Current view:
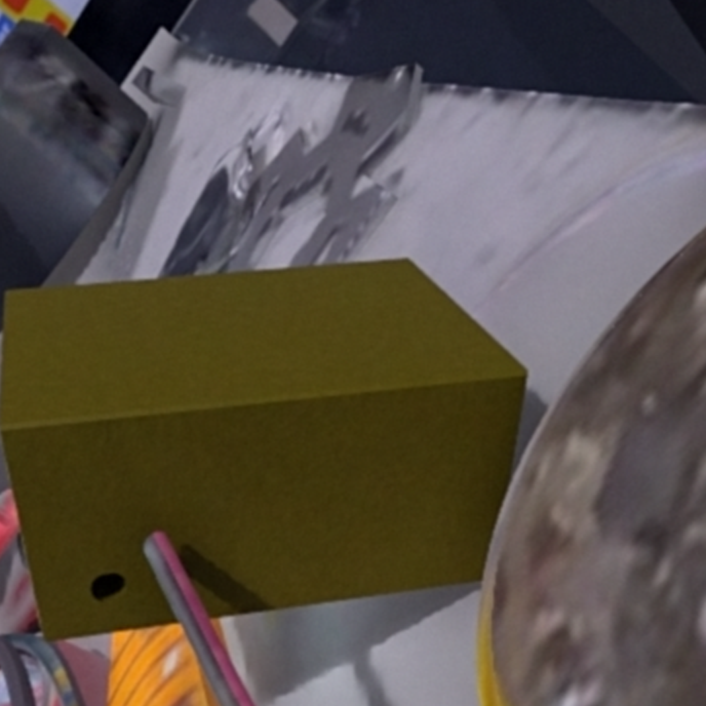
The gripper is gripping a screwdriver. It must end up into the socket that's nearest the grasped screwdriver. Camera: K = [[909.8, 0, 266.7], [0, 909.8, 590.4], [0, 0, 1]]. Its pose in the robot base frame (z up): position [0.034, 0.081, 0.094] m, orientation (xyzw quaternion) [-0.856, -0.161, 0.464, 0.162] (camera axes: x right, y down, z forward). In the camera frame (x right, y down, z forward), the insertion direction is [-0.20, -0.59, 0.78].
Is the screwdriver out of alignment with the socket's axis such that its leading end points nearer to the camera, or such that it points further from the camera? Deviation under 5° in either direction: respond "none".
nearer
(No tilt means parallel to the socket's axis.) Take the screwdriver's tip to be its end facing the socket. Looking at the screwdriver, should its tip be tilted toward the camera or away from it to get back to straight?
away
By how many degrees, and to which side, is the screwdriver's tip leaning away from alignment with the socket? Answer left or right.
14 degrees, left
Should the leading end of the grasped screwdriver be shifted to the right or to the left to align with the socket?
left
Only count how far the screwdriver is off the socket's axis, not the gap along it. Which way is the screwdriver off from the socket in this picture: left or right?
right
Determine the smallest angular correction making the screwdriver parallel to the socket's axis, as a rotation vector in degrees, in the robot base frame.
[-10, -16, 0]
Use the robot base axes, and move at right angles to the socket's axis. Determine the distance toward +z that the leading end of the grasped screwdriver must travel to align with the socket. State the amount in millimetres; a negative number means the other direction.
+0.1
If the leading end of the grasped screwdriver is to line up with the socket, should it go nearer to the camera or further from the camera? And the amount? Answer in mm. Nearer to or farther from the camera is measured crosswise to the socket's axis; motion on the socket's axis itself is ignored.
further, 7.5 mm
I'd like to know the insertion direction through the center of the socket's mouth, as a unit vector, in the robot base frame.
[-0.84, 0.54, 0.00]
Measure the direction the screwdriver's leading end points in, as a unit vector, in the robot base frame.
[-0.80, 0.51, 0.32]
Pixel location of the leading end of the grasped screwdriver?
(154, 542)
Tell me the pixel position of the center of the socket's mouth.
(108, 587)
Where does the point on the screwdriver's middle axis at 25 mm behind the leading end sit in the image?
(231, 683)
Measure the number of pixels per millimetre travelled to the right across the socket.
7.3
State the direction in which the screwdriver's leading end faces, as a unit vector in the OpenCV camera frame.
[-0.43, -0.69, 0.57]
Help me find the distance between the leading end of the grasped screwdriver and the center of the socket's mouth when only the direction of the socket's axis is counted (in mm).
1.7 mm
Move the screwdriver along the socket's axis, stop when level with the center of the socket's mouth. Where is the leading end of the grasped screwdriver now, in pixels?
(153, 535)
